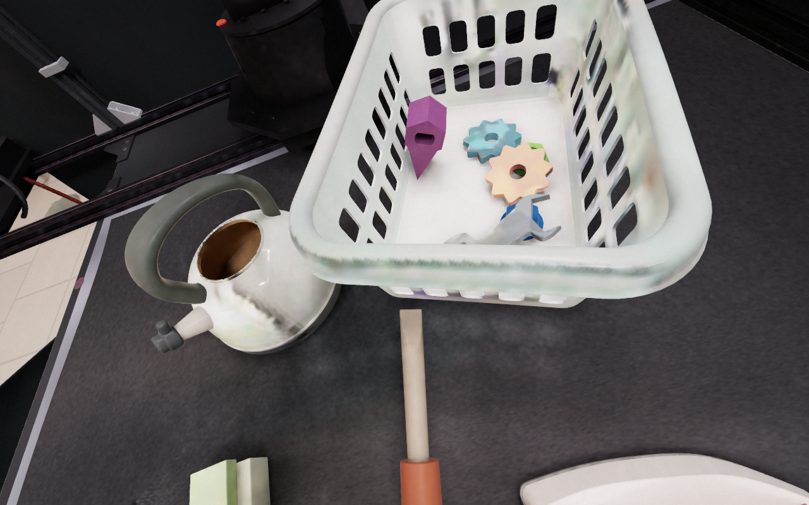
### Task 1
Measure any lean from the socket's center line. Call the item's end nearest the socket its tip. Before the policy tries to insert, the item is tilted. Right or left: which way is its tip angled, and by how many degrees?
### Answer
Left, 7 degrees

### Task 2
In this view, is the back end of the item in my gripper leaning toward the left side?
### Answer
No

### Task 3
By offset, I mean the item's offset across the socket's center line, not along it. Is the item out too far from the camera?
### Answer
No

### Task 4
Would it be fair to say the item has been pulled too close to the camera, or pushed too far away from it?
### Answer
pulled

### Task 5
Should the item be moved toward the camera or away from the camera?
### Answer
away from the camera

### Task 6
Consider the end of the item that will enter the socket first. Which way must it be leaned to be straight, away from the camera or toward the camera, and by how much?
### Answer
Away from the camera, 5°

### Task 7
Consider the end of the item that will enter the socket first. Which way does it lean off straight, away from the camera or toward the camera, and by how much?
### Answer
Toward the camera, 5°
